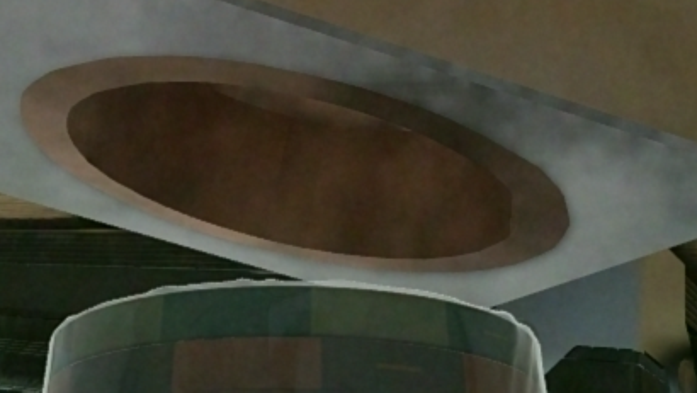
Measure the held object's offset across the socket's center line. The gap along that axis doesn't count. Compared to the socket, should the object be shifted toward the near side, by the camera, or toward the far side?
Toward the far side, 3.1 mm.
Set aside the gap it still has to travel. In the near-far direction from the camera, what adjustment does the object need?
Move it farther from the camera.
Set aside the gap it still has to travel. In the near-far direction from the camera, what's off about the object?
It's too near the camera.
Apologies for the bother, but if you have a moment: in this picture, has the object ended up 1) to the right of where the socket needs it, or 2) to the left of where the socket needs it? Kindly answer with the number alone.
1
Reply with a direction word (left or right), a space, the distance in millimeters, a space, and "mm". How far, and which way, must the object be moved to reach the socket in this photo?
left 3.4 mm
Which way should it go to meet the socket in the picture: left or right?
Left
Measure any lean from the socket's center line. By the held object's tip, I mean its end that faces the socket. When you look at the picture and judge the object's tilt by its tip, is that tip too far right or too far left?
The tip is too far left.
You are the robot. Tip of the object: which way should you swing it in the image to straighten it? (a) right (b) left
a
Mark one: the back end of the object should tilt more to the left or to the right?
left
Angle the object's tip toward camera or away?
toward
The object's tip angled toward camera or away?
away
